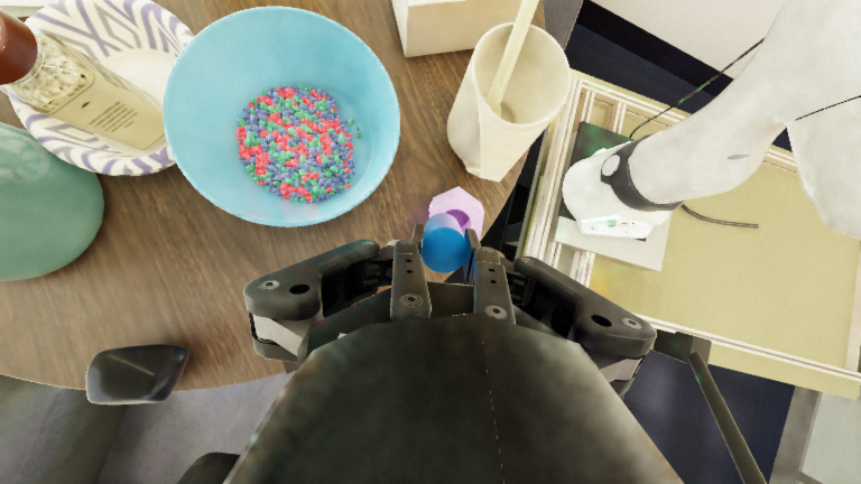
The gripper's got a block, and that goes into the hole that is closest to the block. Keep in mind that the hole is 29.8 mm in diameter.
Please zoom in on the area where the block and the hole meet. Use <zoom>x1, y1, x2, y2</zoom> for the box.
<zoom>360, 160, 490, 290</zoom>
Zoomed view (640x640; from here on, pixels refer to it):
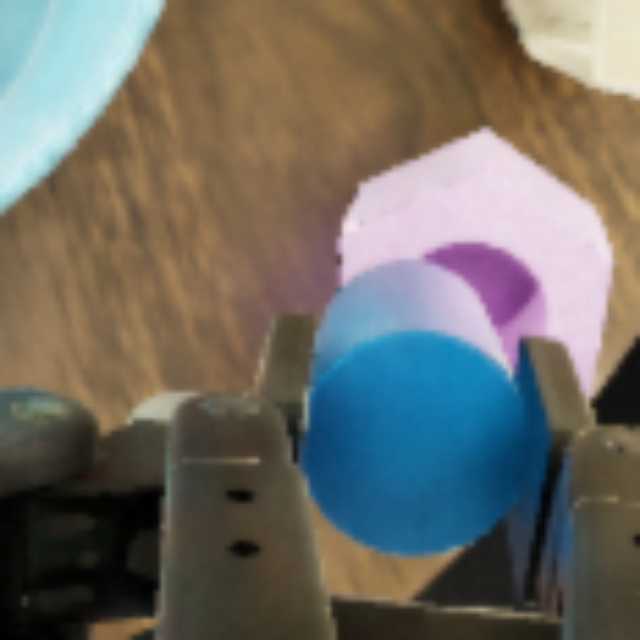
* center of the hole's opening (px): (467, 320)
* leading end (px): (405, 344)
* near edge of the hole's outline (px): (475, 242)
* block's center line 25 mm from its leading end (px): (408, 379)
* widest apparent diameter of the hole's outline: 162 px
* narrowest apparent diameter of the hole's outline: 152 px
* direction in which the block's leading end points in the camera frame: [0.03, -0.26, 0.97]
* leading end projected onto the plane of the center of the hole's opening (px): (412, 304)
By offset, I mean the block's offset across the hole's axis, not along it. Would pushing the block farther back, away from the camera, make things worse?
No
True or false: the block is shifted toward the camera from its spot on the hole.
True
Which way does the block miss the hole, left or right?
left
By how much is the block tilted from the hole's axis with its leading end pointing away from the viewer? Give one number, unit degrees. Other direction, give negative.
8
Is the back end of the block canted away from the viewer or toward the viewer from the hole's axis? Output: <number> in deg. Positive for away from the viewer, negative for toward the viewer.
-8
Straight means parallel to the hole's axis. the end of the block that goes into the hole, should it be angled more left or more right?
right
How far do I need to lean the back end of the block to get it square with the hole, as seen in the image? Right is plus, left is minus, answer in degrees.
-4°
